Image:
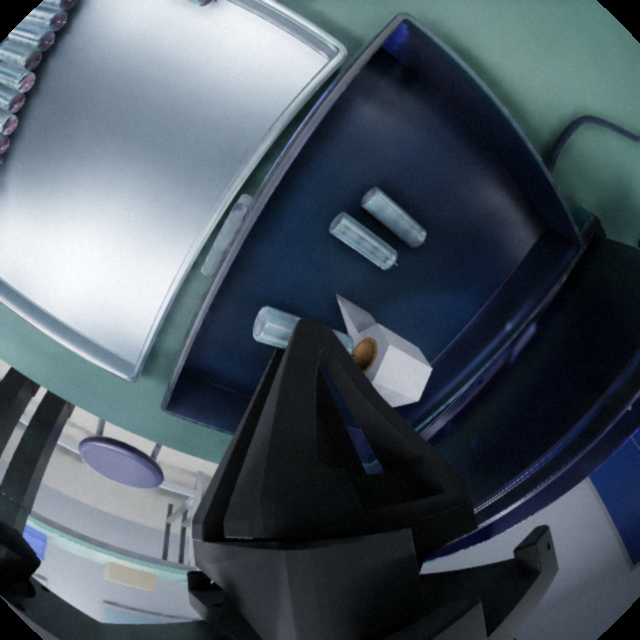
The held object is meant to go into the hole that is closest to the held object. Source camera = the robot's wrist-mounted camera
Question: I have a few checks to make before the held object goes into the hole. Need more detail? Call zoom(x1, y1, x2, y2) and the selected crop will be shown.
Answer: zoom(260, 280, 410, 430)
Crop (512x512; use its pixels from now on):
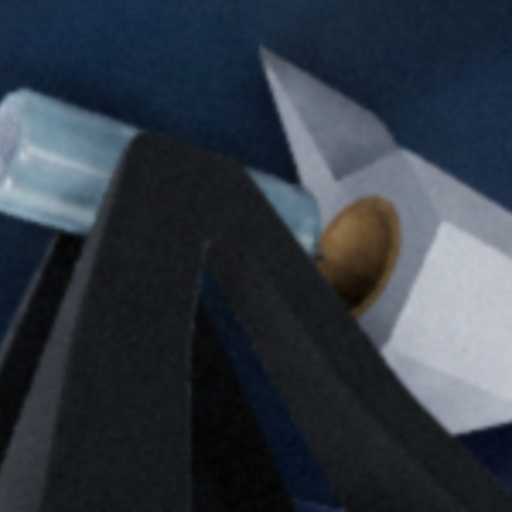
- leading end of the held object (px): (316, 247)
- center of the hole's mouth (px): (350, 260)
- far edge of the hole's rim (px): (322, 246)
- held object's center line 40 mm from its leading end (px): (37, 157)
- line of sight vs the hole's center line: 55 deg
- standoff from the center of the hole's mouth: 4 mm
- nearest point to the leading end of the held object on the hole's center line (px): (325, 247)
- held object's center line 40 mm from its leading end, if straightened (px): (48, 111)
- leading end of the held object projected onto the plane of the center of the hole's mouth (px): (341, 259)
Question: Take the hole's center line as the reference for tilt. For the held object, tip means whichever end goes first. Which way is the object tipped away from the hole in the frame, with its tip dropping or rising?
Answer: rising
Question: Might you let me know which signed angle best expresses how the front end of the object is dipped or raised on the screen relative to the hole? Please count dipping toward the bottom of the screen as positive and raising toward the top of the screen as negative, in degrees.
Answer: -7°
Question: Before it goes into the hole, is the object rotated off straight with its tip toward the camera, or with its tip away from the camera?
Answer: It's rotated with its tip away from the camera.
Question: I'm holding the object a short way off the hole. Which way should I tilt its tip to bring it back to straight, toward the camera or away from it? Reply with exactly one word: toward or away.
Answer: toward
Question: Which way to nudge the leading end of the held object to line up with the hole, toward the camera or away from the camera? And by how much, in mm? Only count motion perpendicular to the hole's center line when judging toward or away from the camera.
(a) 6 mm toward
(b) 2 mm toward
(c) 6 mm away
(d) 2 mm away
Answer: b
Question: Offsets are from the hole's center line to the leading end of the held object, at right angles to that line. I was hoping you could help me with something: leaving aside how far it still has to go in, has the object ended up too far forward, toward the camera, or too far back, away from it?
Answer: back
